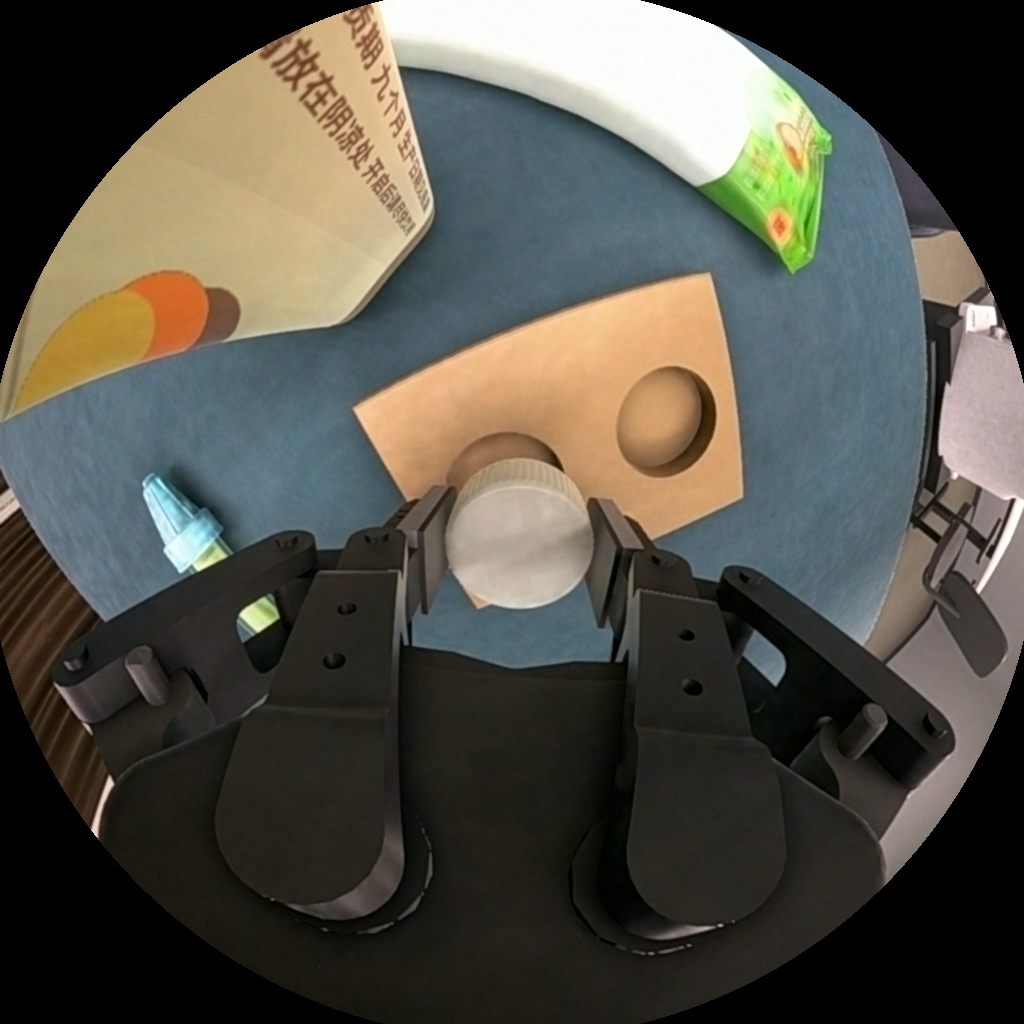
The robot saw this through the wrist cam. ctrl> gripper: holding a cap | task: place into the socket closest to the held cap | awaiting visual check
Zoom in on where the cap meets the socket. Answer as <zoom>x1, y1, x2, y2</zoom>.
<zoom>400, 360, 620, 580</zoom>
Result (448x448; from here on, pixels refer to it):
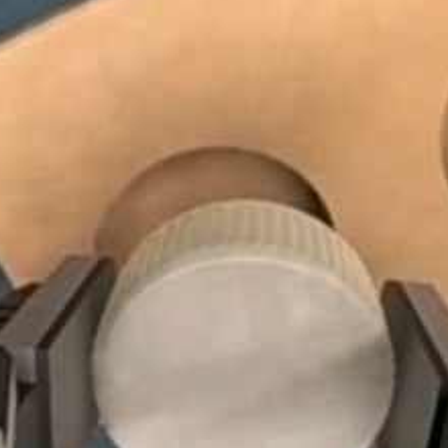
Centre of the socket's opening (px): x=216, y=266
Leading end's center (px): x=244, y=329
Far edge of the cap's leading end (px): x=267, y=439
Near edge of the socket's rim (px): x=188, y=149
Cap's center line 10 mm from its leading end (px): x=243, y=360
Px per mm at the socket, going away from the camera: 5.1
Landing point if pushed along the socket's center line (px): x=229, y=270
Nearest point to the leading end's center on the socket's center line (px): x=228, y=324
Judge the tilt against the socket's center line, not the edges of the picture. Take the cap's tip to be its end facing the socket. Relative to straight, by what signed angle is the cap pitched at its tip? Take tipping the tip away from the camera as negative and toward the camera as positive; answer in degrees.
-7°
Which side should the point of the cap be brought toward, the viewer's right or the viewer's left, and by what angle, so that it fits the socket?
The viewer's left, 7°
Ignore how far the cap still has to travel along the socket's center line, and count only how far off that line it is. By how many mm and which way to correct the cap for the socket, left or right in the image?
2.2 mm left
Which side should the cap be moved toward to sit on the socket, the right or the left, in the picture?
left
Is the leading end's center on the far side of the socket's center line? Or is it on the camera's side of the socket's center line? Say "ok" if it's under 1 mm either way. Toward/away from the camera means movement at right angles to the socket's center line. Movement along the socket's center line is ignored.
Far side
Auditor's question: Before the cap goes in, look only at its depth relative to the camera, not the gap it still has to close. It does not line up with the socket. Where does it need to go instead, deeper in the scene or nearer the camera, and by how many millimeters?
Nearer the camera, 1.5 mm
